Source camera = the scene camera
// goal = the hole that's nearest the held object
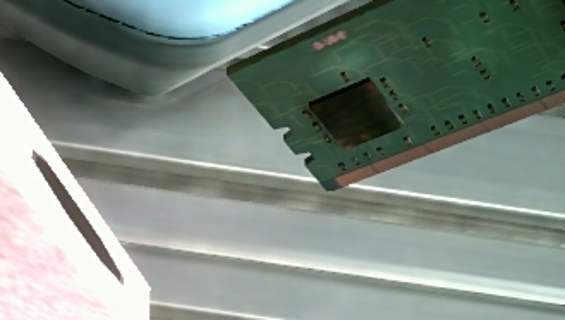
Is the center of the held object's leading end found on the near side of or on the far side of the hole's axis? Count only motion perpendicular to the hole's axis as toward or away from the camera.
Far side
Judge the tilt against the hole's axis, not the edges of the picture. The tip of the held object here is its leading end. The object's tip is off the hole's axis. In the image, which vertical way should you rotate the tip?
Up
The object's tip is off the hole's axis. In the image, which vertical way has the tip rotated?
Down
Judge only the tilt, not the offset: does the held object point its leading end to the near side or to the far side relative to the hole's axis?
Far side
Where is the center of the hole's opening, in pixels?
(80, 221)
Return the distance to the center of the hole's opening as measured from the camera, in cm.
20.9 cm
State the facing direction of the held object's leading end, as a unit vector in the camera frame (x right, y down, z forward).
[-0.79, 0.31, 0.53]
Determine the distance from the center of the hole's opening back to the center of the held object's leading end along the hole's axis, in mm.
33 mm
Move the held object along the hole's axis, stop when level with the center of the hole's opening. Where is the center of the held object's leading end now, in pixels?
(77, 184)
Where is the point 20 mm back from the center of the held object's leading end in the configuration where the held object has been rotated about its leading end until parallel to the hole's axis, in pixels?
(415, 98)
